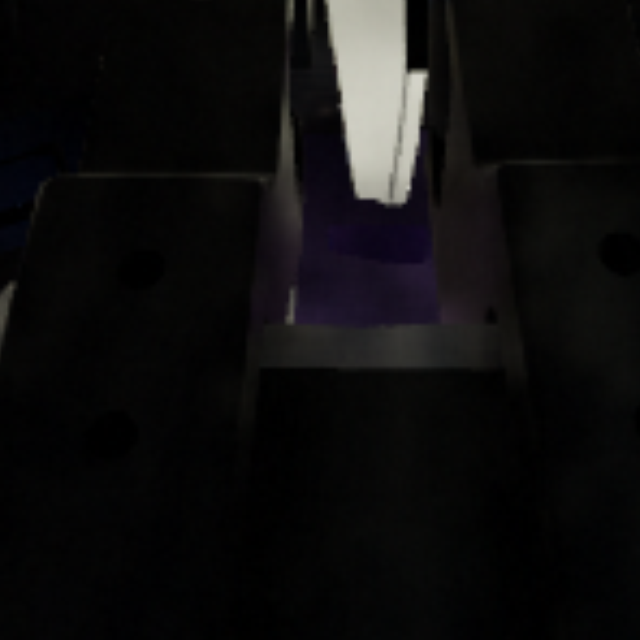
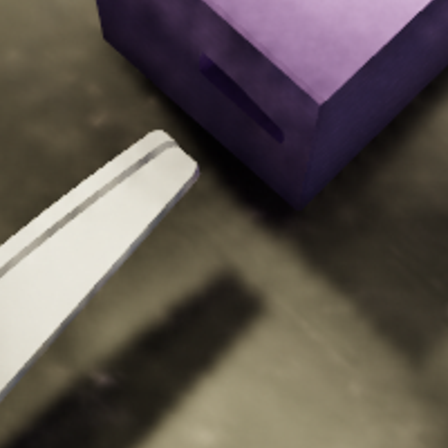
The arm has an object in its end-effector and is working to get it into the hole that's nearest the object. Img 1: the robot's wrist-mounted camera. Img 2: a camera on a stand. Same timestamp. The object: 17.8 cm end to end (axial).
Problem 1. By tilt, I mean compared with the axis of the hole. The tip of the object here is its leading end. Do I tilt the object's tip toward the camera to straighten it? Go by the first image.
No.
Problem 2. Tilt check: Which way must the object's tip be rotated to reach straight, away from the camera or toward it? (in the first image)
The tip must be rotated 4° away from the camera.
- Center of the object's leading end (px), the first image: (380, 196)
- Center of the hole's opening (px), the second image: (241, 98)
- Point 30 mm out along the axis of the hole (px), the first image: (374, 86)
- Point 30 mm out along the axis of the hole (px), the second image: (48, 276)
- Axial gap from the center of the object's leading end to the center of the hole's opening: 9 mm
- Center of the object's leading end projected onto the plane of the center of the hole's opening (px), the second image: (237, 96)
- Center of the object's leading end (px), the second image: (180, 149)
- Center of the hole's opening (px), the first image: (377, 244)
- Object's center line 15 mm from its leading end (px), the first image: (380, 110)
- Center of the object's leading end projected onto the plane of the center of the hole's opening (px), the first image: (381, 242)
